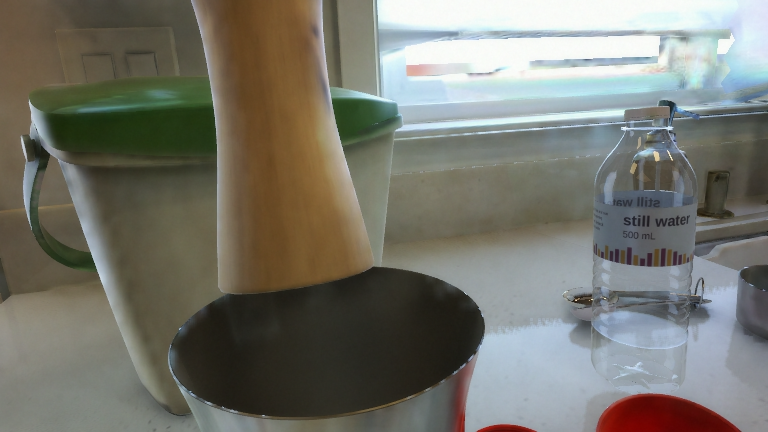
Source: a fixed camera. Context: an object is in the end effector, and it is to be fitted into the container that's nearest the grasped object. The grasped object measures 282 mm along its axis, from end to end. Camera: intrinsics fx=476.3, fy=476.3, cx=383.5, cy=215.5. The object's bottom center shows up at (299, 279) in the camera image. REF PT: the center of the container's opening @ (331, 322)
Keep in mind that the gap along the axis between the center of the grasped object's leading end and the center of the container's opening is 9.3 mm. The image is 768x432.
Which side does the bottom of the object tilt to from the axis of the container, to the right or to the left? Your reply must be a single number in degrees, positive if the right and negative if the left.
+3
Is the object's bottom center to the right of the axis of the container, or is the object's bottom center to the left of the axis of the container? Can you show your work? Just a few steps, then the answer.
Bottom at (299, 279), container at (331, 322)
Gap along the axis ≈ 9.3 mm
Pushed straight in, it lands at (302, 310)
Its miss has a component of 27.4 px to the left
Scale that way ≈ 3.71 px/mm
Offset = 27.4 / 3.71 = 7.4 mm
Final answer: Left
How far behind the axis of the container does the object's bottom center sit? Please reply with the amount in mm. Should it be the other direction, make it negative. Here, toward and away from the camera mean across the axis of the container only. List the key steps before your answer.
Bottom at (299, 279), container at (331, 322)
Gap along the axis ≈ 9.3 mm
Pushed straight in, it lands at (302, 310)
Its miss has a component of 15.2 px away from the viewer
Scale that way ≈ 1.61 px/mm
Offset = 15.2 / 1.61 = 9.4 mm
Final answer: +9.4
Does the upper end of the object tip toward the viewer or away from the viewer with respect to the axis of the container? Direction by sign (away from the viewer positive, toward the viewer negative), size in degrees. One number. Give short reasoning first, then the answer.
If it were straight, the object would be seen about 69° from end-on
It's seen about 83° from end-on
Its upper end leans 83 - 69 = 14° away from the viewer, so its bottom points toward the viewer
Final answer: +14
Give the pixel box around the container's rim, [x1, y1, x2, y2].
[173, 269, 480, 419]
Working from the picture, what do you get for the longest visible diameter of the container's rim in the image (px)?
310 px
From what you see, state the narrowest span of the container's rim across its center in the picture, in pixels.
146 px
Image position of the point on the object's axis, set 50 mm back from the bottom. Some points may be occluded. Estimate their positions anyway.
(272, 100)
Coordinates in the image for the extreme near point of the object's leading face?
(297, 291)
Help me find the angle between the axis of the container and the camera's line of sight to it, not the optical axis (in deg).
64 degrees
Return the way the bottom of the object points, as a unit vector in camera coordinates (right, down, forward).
[0.15, 0.99, 0.02]
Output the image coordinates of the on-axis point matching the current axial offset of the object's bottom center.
(328, 289)
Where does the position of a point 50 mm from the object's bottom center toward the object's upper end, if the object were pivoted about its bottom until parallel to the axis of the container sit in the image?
(281, 93)
